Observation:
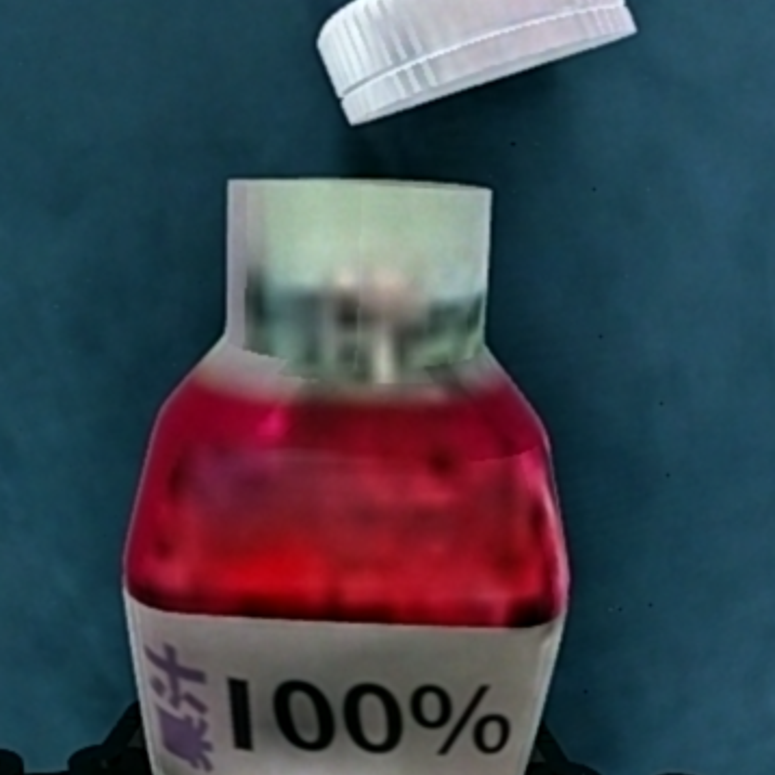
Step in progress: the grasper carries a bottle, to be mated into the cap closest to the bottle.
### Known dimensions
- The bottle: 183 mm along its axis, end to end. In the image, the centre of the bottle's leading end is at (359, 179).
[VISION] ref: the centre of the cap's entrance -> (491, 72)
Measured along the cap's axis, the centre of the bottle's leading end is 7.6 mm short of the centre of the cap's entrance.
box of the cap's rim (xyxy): [366, 34, 619, 115]
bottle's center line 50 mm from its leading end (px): (346, 522)
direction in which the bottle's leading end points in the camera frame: [0.02, -0.87, -0.49]
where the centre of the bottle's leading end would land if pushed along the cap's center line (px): (337, 125)
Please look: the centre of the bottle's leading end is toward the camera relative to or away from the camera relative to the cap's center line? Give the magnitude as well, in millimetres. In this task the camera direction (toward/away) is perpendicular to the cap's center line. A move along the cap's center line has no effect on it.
Unclear from this view: somewhere between 10.0 mm toward and 2.0 mm away. I'd look again from closer, or from another side.
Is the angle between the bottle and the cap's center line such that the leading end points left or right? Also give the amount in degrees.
right, 24 degrees
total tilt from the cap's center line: 24 degrees
